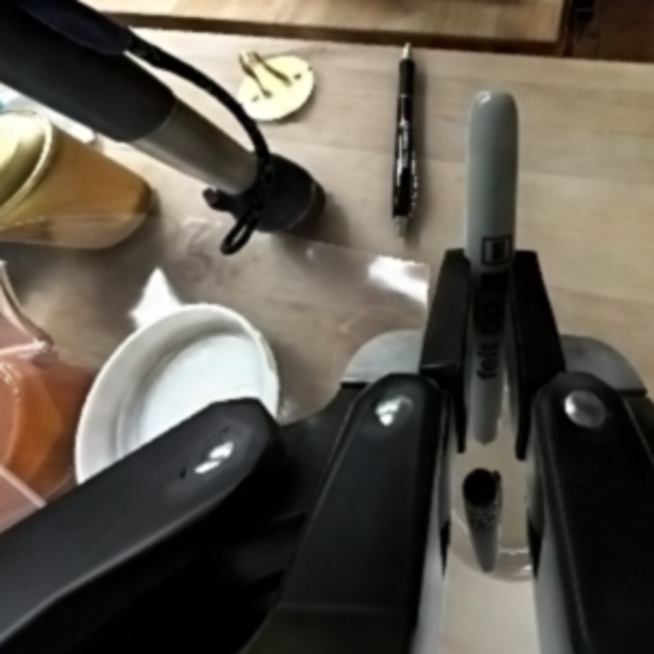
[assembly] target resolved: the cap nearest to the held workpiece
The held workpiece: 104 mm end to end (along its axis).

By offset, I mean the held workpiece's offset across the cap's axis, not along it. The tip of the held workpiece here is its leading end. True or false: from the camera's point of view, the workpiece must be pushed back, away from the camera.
True
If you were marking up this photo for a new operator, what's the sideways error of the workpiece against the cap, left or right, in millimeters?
Right, 2.8 mm
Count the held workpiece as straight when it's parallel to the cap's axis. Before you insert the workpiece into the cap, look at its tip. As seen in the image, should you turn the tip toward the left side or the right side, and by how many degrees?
The right side, 4.4 degrees
